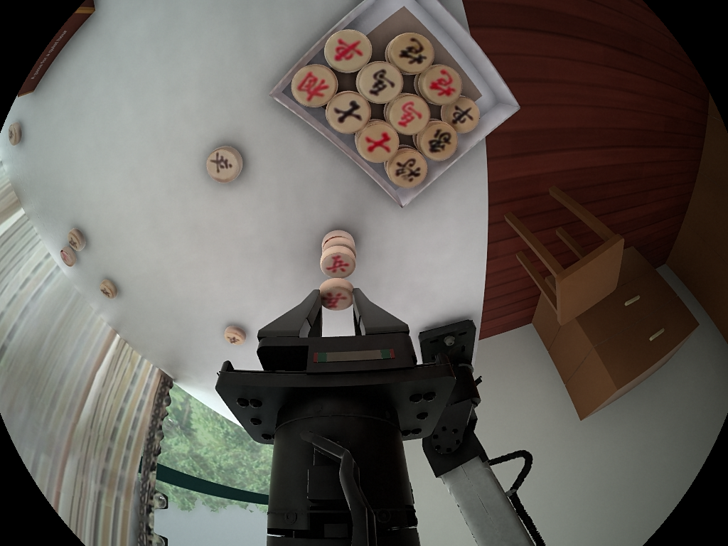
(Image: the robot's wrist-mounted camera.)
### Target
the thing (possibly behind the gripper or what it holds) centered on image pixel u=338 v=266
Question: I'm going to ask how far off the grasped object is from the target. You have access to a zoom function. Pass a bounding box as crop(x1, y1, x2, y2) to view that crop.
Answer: crop(280, 230, 380, 330)
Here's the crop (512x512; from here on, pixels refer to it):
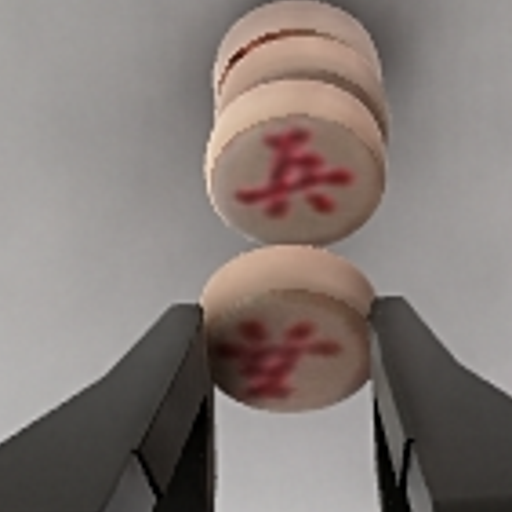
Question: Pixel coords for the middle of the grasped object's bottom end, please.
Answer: [289, 306]
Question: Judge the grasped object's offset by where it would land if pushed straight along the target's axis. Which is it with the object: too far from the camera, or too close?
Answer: Too far from the camera, 12 mm.
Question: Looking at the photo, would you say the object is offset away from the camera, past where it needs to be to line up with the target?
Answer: Yes
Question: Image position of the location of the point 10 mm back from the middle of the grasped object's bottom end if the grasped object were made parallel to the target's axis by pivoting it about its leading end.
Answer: [289, 356]
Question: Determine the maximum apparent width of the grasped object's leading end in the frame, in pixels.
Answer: 180 px
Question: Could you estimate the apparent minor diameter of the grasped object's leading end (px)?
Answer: 129 px
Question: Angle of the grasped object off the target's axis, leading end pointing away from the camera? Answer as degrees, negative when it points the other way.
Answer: -1
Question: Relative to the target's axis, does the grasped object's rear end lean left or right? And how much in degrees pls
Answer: 0°
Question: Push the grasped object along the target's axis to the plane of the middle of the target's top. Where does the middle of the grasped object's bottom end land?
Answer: [289, 252]
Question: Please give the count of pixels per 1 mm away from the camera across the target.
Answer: 5.4
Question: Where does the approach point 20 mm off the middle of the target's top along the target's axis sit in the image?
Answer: [297, 281]
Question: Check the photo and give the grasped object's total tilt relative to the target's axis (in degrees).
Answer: 1°
